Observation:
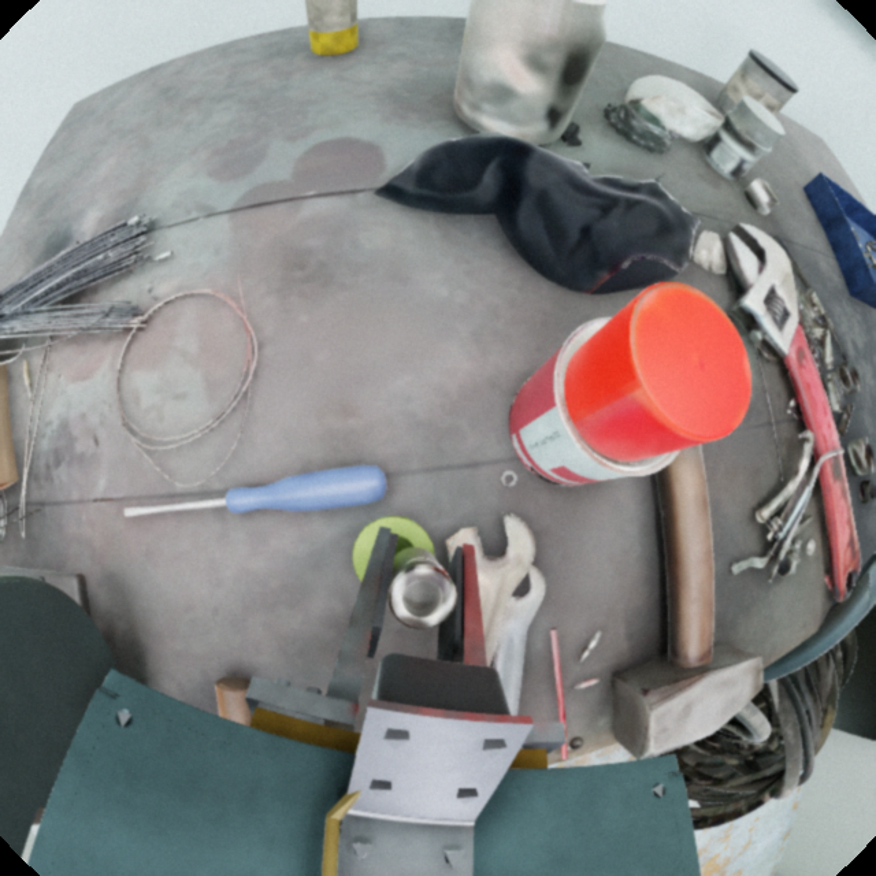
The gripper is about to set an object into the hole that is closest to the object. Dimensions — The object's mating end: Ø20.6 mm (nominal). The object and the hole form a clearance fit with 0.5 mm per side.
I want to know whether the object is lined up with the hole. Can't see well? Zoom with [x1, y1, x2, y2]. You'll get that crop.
[350, 500, 490, 640]
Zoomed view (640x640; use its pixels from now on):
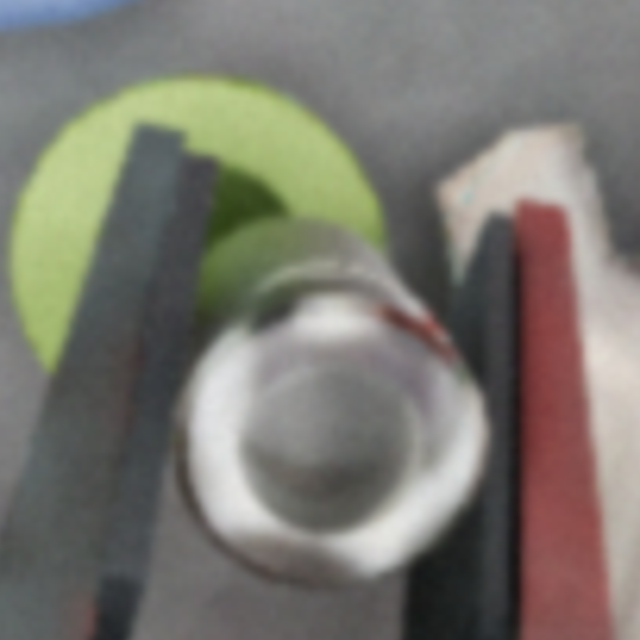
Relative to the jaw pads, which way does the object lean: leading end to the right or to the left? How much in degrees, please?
Left, 1 degree
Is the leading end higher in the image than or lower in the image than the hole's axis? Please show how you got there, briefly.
Leading end at x=294, y=322, hole at x=197, y=263
Gap along the axis ≈ 19.9 mm
Pushed straight in, it lands at x=287, y=293
Its miss has a component of 29.8 px toward the bottom of the picture
Scale that way ≈ 9.52 px/mm
Offset = 29.8 / 9.52 = 3.1 mm
Answer: Lower
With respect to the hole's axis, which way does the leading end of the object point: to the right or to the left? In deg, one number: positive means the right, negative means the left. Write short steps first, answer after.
Leading end at x=294, y=322
30 mm back along its center line: x=320, y=399
If it were straight, that would be at x=308, y=382
The difference has a component of 12.3 px to the right
At about 13.23 px/mm, that's 12.3 / 13.23 = 0.9 mm
Its tail end leans asin(0.9 / 30) = 2° that way, so its leading end points to the left
Answer: -2
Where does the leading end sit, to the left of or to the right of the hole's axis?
Right
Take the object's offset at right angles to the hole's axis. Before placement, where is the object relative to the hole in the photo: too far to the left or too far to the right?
It's too far to the right.
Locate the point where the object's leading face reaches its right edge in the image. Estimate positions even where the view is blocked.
x=405, y=321
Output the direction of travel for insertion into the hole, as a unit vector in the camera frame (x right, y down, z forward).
[-0.09, 0.17, 0.98]
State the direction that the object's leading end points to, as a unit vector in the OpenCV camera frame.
[-0.12, 0.12, 0.98]
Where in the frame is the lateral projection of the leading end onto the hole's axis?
x=194, y=289
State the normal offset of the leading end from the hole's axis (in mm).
9.6 mm
